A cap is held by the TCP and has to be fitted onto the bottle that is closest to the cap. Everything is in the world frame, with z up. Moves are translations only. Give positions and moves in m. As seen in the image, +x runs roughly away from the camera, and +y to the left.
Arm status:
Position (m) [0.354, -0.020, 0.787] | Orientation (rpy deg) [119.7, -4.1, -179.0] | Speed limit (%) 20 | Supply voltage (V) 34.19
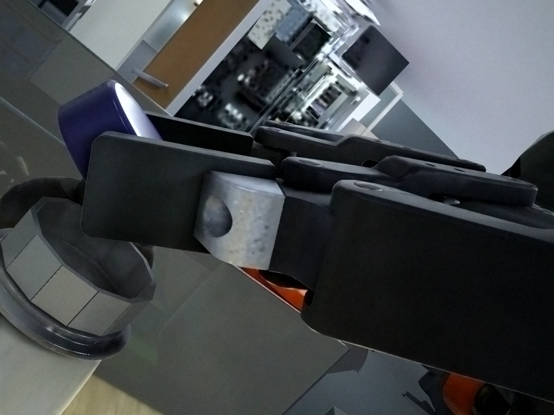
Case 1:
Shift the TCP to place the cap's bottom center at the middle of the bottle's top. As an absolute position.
[0.342, -0.028, 0.776]

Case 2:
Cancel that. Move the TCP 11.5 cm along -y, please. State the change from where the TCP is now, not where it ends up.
[0.000, -0.115, 0.000]
